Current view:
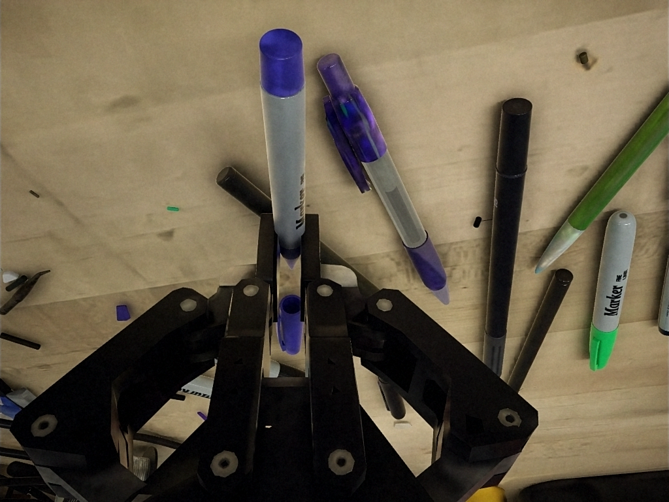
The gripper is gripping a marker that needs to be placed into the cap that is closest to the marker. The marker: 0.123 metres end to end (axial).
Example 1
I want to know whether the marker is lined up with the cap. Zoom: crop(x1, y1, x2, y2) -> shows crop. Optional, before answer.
crop(210, 210, 350, 350)
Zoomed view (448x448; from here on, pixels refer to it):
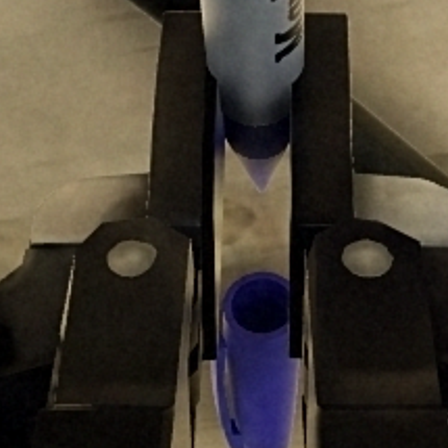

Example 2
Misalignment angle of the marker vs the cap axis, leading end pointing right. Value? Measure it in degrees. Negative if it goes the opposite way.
+1

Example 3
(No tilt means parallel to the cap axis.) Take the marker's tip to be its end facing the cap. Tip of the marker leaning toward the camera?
No

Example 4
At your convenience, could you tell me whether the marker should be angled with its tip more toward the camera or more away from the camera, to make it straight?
Toward

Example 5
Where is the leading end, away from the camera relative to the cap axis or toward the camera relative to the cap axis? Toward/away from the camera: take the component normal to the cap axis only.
Away

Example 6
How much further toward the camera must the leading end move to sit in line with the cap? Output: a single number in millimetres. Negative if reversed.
+1.9
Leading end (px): [261, 190]
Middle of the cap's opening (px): [262, 305]
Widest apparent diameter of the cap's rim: 63 px
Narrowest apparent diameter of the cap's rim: 55 px
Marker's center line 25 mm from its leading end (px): [258, 109]
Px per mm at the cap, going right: 6.7
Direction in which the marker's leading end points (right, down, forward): [-0.06, 0.42, 0.90]
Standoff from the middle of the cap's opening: 28.8 mm
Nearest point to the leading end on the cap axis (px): [260, 201]
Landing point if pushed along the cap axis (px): [263, 294]
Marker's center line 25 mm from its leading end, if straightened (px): [259, 78]
